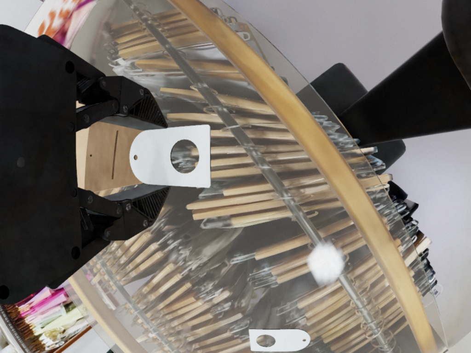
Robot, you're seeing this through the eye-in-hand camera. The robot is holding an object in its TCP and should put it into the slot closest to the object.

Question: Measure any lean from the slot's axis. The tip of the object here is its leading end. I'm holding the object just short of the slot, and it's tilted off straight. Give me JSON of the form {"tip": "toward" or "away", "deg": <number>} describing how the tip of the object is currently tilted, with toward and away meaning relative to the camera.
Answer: {"tip": "away", "deg": 8}
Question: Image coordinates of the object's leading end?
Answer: [129, 157]
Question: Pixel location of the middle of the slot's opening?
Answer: [114, 155]
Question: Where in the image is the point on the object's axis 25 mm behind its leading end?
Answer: [148, 157]
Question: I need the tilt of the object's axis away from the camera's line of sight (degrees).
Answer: 44
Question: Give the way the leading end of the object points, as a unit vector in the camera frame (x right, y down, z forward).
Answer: [-0.95, -0.03, 0.32]
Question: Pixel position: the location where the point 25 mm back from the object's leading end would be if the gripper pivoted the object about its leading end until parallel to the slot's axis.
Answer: [150, 161]
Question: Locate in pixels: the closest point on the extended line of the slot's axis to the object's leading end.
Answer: [130, 157]
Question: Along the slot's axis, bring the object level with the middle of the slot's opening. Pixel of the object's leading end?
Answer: [114, 154]
